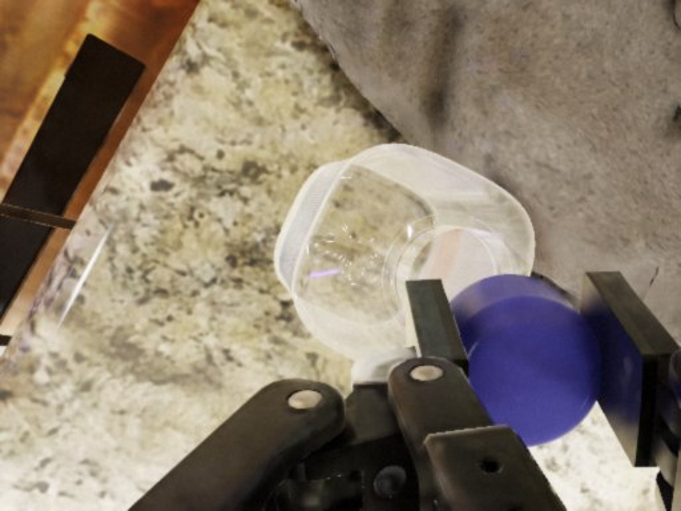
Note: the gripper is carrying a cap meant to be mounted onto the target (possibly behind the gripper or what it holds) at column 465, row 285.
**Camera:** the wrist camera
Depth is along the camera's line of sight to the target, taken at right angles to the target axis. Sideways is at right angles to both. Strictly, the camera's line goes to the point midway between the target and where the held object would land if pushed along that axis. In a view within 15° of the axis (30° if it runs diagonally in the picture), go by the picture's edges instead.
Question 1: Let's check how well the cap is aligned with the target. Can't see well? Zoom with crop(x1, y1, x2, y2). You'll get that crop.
crop(350, 191, 670, 511)
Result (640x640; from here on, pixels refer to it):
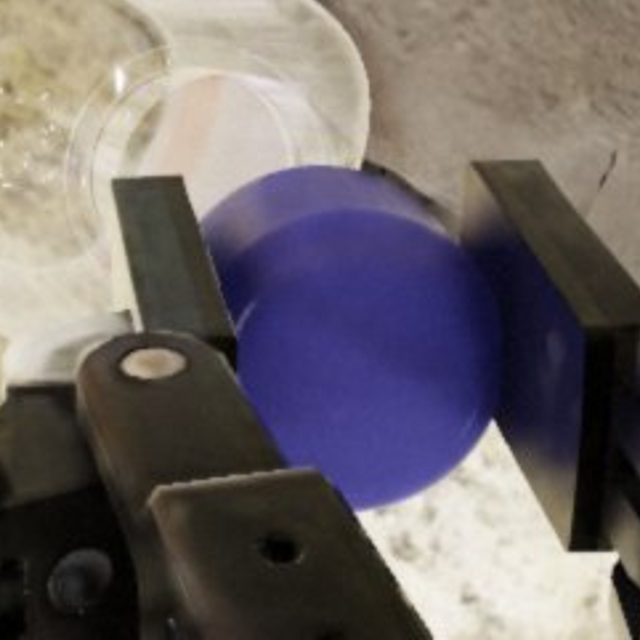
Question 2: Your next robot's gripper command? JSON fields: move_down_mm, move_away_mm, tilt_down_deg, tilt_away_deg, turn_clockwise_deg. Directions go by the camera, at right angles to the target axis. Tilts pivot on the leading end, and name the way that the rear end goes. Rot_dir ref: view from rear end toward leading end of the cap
{"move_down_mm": -7.7, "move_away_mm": -11.1, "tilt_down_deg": -11, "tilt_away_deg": 2, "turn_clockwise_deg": 0}
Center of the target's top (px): (230, 188)
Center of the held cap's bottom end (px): (312, 307)
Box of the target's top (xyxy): [117, 74, 341, 303]
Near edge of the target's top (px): (127, 139)
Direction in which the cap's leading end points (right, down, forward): [0.00, -0.22, 0.98]
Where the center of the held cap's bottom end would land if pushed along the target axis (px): (287, 293)
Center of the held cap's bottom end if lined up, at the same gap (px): (253, 197)
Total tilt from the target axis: 11°
